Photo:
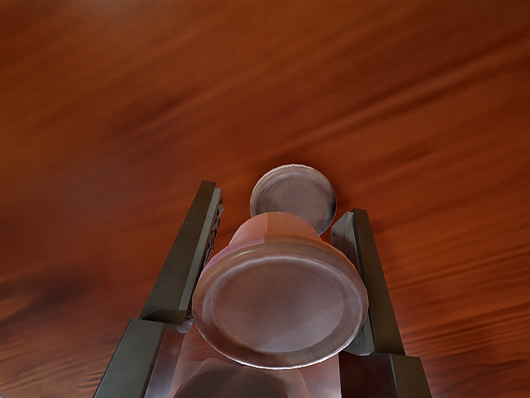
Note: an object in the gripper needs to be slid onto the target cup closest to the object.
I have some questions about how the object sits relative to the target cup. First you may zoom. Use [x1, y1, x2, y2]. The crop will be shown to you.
[180, 140, 410, 370]
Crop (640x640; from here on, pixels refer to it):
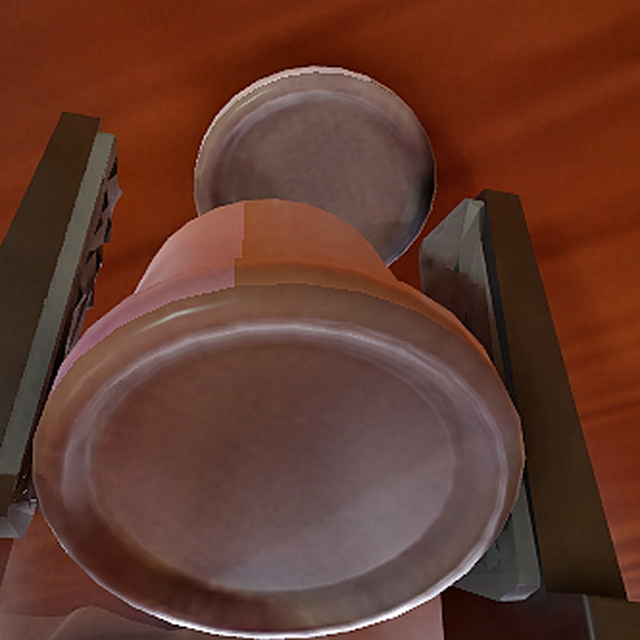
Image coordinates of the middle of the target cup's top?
[314, 193]
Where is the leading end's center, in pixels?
[265, 305]
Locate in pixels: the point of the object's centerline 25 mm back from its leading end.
[276, 489]
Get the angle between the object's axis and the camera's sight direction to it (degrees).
37 degrees
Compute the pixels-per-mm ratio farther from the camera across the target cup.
5.3
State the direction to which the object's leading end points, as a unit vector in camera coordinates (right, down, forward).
[0.01, -0.40, 0.92]
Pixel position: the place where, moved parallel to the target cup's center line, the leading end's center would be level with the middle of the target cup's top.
[261, 193]
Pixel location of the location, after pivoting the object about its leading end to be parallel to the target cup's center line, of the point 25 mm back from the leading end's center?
[272, 490]
